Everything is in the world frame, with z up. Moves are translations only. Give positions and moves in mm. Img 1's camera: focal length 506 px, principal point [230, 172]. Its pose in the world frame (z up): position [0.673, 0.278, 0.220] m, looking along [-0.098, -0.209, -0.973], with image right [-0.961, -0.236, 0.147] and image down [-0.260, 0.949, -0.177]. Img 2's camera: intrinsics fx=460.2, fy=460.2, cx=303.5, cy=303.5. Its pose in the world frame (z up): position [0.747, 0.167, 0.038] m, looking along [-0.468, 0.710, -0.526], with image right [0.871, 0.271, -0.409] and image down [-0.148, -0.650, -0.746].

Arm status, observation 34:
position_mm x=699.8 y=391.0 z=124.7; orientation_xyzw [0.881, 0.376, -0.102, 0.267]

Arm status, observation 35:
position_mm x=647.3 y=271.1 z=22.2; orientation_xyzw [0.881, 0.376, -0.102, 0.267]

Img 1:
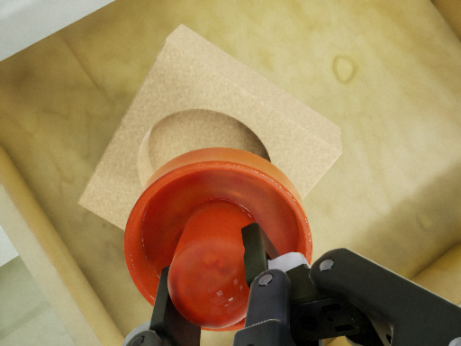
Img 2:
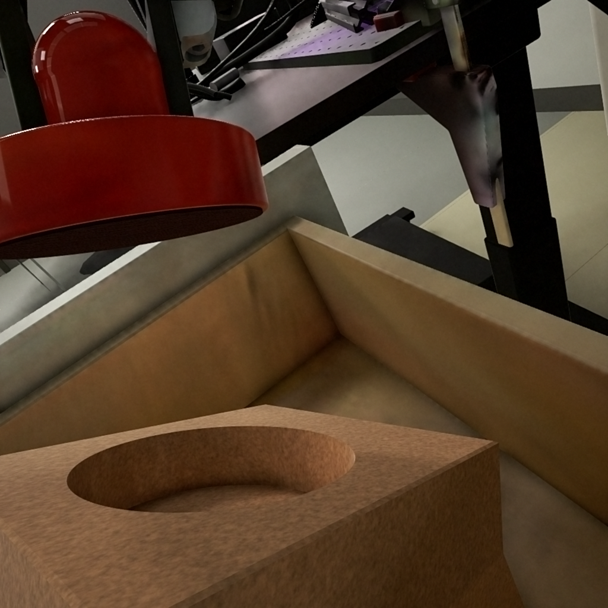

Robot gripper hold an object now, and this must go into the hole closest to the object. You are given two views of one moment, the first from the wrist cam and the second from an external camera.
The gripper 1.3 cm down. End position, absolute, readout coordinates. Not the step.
x=647.3 y=271.1 z=9.2

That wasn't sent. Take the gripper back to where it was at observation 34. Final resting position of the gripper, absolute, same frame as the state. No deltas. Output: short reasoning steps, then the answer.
Now at x=647.3 y=271.1 z=22.2
Move by x=52.5 y=119.9 z=102.5
x: 647.3 + 52.5 = 699.8
y: 271.1 + 119.9 = 391.0
z: 22.2 + 102.5 = 124.7
So: x=699.8 y=391.0 z=124.7
